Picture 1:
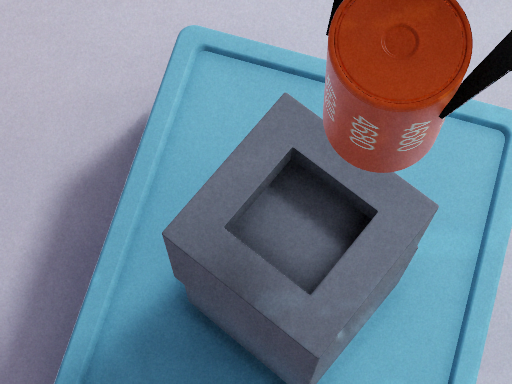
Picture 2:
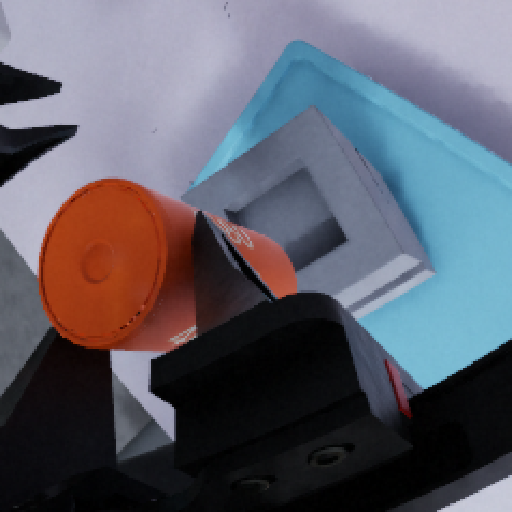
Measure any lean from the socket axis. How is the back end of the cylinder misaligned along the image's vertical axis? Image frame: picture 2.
Tilted up
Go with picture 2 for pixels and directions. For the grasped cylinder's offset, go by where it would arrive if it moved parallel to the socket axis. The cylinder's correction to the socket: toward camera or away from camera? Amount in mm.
Away from camera, 15.9 mm.
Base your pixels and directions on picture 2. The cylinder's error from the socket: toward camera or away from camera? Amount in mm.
Toward camera, 15.9 mm.
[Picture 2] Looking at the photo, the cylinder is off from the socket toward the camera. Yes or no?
Yes
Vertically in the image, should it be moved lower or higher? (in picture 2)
Higher
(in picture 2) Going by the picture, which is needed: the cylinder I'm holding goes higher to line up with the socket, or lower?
higher
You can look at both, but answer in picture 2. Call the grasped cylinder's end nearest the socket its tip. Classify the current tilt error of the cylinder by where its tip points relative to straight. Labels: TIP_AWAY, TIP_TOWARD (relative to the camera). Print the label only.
TIP_TOWARD
